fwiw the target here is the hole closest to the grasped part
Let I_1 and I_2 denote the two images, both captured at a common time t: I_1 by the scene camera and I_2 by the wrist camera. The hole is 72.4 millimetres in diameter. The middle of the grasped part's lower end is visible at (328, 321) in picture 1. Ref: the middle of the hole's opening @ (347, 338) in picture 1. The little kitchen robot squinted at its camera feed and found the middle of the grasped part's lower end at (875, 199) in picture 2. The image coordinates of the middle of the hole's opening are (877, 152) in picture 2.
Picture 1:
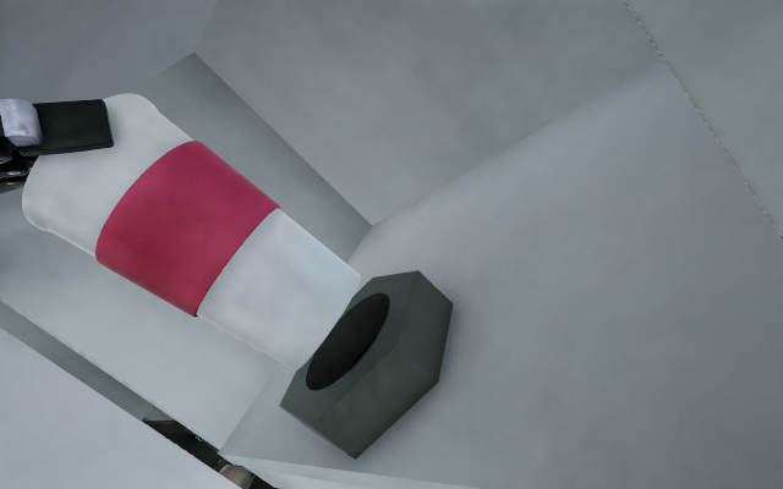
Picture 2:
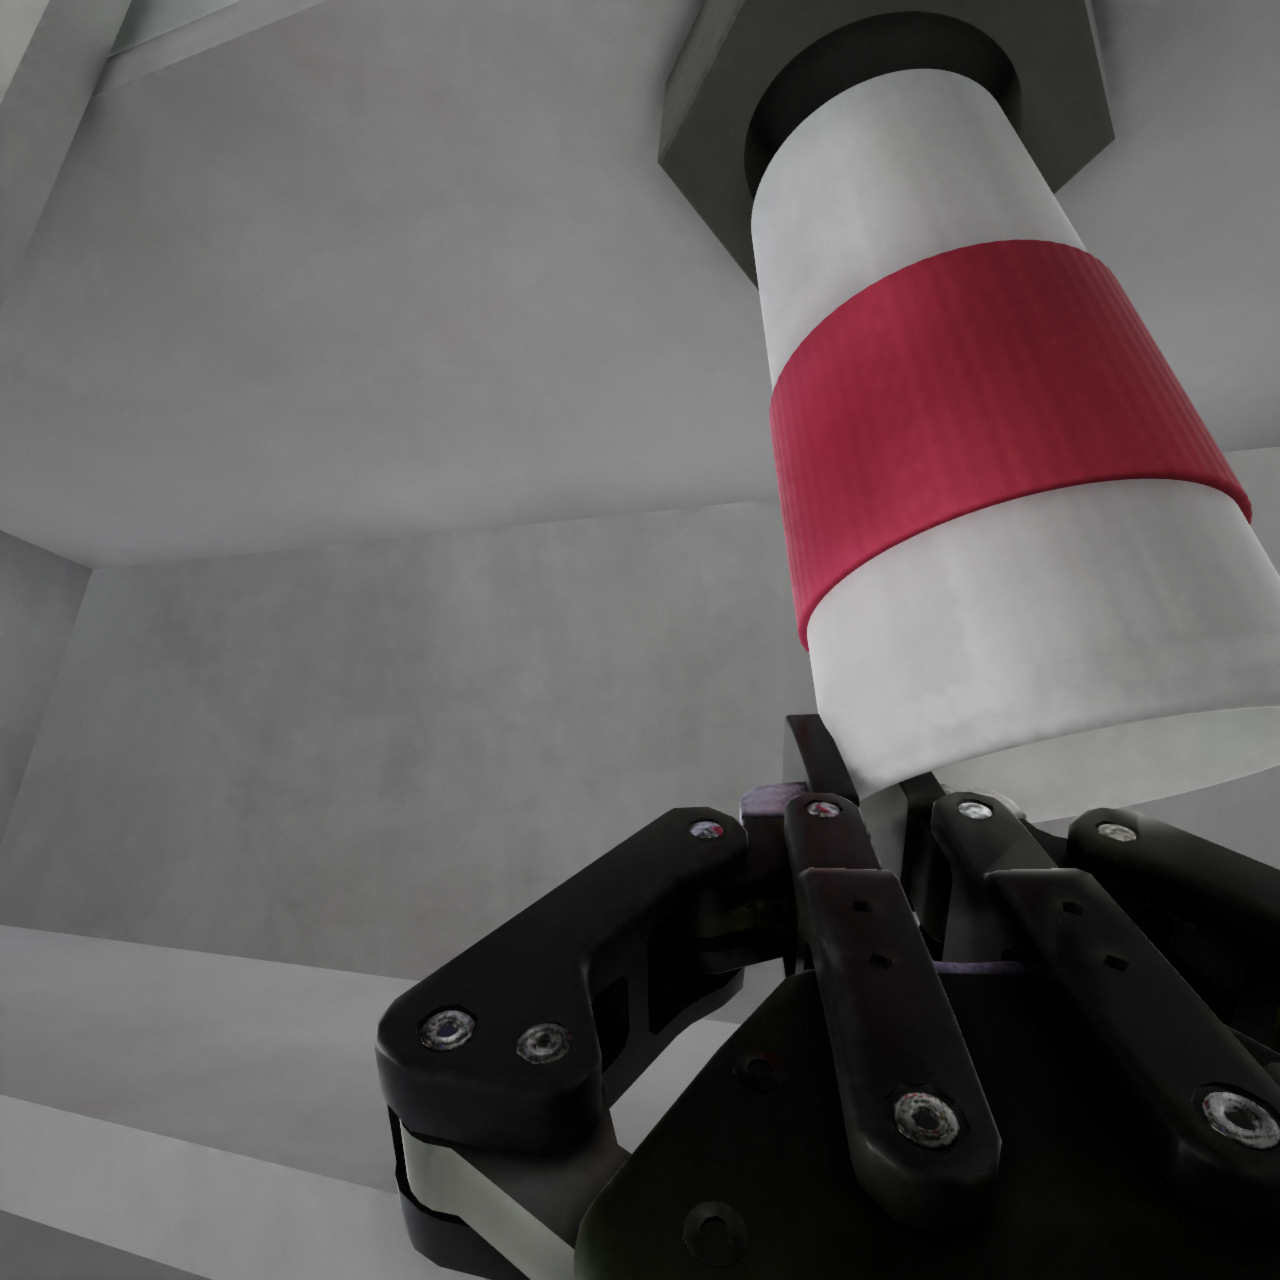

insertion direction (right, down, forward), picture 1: [0.69, 0.67, 0.28]
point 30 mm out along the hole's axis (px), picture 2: (878, 237)
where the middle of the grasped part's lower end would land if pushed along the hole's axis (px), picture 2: (875, 154)
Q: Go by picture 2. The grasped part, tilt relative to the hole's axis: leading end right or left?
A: left
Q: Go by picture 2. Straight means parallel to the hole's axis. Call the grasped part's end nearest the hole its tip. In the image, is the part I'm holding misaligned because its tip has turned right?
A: No
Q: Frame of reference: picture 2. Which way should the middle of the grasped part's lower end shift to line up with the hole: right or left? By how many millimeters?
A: right, 1 mm
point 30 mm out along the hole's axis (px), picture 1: (310, 308)
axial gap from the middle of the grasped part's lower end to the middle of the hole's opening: 16 mm
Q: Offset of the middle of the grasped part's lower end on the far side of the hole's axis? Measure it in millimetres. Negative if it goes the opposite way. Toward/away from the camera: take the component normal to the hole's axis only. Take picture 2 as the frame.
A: +1
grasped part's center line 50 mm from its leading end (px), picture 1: (259, 273)
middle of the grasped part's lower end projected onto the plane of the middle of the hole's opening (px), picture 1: (347, 337)
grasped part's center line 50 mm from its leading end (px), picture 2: (922, 340)
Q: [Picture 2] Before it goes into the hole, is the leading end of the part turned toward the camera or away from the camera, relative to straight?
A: away
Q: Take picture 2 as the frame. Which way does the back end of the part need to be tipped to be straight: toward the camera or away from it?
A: The back end needs to be tipped away from the camera.
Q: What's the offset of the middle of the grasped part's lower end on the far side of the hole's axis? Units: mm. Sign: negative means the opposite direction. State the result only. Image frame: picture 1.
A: 0
